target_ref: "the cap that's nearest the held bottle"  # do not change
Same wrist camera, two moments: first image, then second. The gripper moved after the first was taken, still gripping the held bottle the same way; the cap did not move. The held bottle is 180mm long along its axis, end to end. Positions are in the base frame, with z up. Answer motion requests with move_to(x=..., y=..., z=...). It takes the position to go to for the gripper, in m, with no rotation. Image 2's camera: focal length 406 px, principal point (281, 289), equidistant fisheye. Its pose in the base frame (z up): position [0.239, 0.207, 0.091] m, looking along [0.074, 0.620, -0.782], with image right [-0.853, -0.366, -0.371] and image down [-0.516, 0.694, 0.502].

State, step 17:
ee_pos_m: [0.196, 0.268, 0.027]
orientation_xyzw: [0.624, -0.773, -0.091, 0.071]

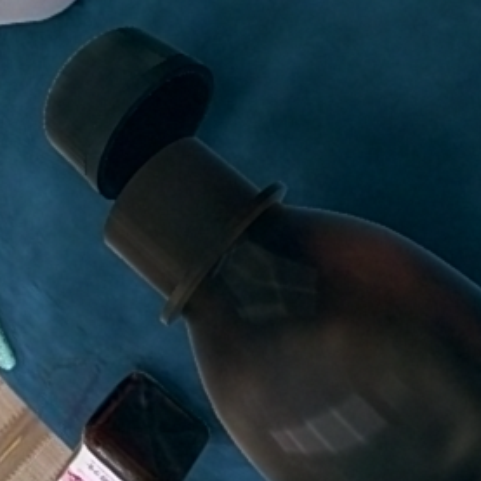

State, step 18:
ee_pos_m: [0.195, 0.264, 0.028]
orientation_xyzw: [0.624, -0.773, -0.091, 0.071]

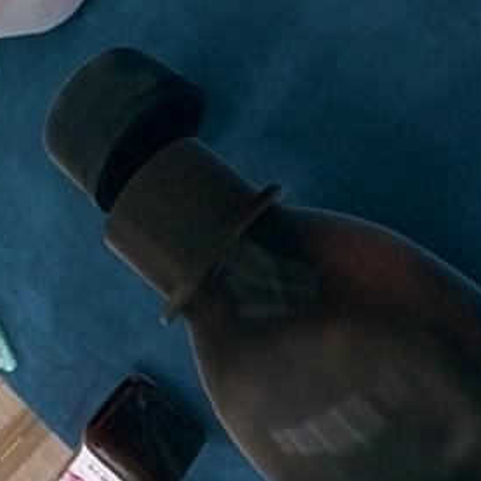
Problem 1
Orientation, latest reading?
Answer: [0.624, -0.773, -0.091, 0.071]
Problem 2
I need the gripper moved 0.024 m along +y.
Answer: move_to(x=0.195, y=0.288, z=0.028)
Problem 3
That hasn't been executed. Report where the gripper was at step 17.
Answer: [0.196, 0.268, 0.027]
